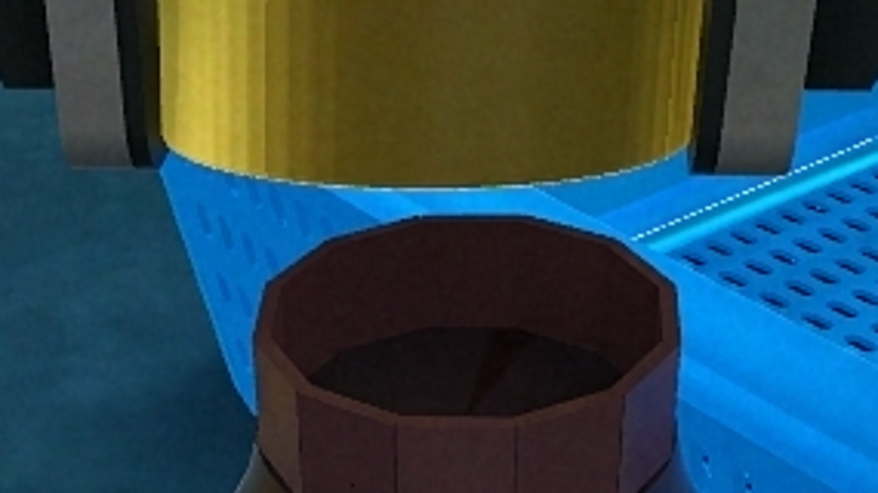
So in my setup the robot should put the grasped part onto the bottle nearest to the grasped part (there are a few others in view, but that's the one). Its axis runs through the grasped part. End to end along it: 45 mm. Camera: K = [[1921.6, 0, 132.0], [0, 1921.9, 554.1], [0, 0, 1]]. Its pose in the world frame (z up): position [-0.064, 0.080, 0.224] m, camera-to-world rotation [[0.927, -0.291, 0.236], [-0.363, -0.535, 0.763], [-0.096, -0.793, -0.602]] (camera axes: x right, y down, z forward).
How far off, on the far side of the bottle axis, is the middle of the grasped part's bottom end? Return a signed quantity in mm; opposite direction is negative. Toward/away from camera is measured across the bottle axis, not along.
+2.1

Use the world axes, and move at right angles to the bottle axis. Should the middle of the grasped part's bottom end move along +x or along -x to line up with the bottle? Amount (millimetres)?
+x, 1.9 mm

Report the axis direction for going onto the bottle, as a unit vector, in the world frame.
[0.00, 0.00, -1.00]

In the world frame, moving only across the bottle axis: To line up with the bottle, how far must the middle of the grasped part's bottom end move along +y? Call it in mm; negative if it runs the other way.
-3.4

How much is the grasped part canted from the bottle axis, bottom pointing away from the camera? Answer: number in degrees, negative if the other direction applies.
-14

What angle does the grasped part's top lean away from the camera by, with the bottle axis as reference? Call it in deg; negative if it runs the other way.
+14

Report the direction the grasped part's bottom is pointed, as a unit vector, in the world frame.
[-0.14, -0.19, -0.97]

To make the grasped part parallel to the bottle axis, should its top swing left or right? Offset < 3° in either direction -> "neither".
neither

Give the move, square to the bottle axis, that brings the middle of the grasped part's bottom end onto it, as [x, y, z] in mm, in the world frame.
[1.9, -3.4, 0.0]
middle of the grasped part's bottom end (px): [422, 131]
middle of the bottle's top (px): [465, 312]
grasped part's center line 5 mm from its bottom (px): [424, 65]
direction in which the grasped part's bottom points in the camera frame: [0.03, 0.92, 0.40]
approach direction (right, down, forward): [0.10, 0.79, 0.60]

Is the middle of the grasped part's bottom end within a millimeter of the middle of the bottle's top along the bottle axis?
no
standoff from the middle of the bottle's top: 14.8 mm
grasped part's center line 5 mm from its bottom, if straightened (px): [422, 69]
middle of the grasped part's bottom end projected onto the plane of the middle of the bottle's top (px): [423, 299]
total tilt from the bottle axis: 14°
